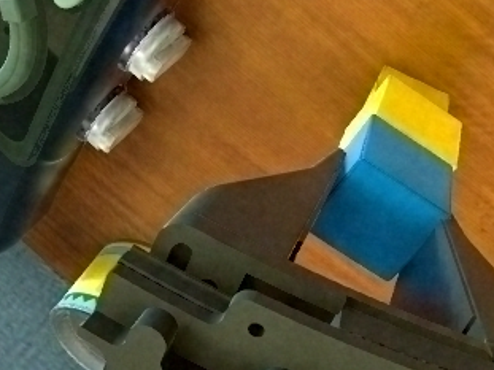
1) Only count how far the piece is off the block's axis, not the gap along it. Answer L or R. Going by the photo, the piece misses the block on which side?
L
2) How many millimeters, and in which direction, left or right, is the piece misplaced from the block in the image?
0.9 mm, left
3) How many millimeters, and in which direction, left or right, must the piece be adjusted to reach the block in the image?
0.9 mm, right
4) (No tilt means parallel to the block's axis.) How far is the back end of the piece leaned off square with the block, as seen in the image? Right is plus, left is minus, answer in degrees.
2°
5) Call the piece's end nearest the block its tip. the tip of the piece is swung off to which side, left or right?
left
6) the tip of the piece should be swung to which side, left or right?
right
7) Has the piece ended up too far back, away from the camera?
No
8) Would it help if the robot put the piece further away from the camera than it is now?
Yes
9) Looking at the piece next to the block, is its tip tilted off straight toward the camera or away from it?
Its tip is tilted off away from the camera.
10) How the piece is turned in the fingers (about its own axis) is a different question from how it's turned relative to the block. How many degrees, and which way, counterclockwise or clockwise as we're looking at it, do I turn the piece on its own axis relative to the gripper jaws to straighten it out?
10 degrees counterclockwise
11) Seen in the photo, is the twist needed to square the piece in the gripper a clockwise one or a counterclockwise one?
It's a counterclockwise twist.
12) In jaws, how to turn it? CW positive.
-10°
